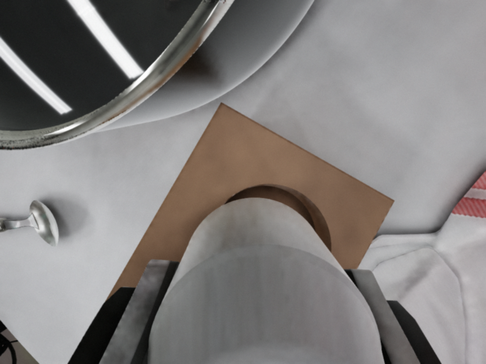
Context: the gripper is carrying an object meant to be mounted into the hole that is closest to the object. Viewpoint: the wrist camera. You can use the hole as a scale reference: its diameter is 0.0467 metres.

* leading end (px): x=254, y=265
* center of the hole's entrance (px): x=268, y=246
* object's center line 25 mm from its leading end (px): x=257, y=297
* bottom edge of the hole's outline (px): x=268, y=310
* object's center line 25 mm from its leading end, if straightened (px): x=258, y=288
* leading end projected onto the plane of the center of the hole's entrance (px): x=252, y=256

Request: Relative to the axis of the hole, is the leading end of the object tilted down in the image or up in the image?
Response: up

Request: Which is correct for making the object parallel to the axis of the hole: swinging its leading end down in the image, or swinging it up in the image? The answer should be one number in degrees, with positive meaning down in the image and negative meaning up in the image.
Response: 5

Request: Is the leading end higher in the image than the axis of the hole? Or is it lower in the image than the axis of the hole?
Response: lower

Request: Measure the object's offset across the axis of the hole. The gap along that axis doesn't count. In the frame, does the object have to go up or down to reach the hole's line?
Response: It has to go up in the frame.

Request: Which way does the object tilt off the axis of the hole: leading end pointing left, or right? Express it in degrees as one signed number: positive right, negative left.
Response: 1
